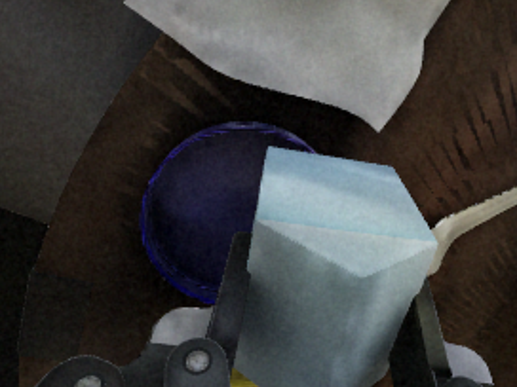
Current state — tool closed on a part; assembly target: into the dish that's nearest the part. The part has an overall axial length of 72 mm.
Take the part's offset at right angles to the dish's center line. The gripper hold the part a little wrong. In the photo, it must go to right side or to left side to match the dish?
Left side
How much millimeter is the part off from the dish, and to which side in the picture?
30.9 mm to the right
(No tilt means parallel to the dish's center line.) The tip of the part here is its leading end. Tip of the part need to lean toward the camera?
No
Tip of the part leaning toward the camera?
Yes
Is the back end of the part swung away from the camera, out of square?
Yes
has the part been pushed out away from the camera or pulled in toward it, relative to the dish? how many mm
pulled in toward the camera, 14.4 mm
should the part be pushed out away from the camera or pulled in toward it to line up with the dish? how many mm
pushed out away from the camera, 14.4 mm
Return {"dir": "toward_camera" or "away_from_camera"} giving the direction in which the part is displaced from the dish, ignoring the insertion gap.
{"dir": "toward_camera"}
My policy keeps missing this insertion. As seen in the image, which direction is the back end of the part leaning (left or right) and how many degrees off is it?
Left, 4.2 degrees
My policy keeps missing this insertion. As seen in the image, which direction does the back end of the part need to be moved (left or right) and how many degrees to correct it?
Right, 4.2 degrees
